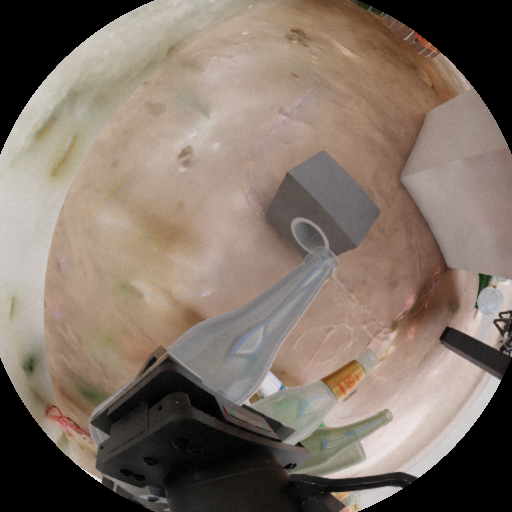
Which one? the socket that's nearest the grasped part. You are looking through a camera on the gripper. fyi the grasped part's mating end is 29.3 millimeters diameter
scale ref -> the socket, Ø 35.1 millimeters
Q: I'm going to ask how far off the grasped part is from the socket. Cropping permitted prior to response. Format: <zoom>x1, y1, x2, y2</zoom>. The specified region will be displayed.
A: <zoom>200, 200, 390, 390</zoom>
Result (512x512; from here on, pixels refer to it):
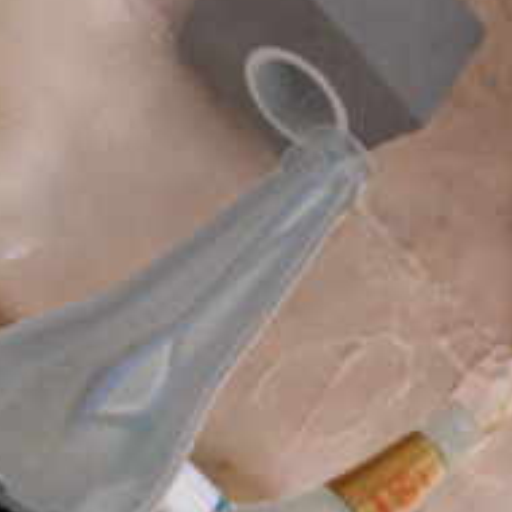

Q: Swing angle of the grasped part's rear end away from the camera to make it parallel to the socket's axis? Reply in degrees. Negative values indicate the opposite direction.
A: 0

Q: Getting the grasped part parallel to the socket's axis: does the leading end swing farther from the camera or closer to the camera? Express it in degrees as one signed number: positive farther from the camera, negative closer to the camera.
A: 0

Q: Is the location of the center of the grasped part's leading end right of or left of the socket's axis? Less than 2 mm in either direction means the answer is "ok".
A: right

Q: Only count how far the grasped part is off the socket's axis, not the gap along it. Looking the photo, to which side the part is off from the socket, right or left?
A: Right

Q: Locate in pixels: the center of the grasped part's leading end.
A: (343, 153)

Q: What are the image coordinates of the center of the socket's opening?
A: (294, 101)

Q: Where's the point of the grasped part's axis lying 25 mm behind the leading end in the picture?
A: (298, 203)

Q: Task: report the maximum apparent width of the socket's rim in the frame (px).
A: 104

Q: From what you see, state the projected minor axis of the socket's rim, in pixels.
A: 55

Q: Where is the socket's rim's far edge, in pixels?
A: (279, 122)

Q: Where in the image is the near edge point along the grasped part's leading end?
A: (359, 139)

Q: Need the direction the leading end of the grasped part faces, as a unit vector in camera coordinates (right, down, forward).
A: [0.72, -0.63, 0.29]

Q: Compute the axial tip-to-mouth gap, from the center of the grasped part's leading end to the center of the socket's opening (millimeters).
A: 0

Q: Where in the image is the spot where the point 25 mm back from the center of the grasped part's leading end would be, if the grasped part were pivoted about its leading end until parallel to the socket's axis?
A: (298, 203)

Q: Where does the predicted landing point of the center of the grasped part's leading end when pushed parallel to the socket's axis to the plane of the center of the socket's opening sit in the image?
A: (343, 153)

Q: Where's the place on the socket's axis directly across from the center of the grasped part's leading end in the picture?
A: (294, 102)
